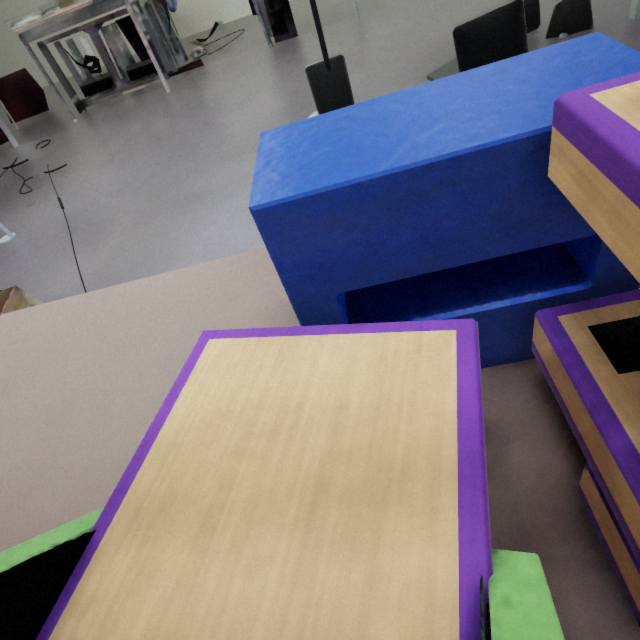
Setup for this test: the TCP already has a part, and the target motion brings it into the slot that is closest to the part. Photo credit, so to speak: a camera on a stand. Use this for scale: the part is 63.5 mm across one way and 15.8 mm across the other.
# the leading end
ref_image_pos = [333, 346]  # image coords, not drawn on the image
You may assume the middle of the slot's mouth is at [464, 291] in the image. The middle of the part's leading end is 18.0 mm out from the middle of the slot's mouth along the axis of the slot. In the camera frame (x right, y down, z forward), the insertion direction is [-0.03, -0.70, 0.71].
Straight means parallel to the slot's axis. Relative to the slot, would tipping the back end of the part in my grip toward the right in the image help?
Yes

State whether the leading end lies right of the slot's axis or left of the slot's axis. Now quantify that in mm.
Left, 34 mm

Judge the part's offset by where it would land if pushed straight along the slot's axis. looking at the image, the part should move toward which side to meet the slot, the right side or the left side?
the right side

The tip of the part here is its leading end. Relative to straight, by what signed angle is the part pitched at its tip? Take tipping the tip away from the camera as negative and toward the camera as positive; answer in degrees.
-4°

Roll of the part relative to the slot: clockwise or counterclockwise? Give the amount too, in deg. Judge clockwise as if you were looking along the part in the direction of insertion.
0°

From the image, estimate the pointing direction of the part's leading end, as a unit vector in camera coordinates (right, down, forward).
[0.21, -0.69, 0.70]

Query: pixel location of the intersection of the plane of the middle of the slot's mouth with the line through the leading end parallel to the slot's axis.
[329, 295]

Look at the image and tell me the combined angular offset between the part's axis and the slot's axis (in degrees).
14°
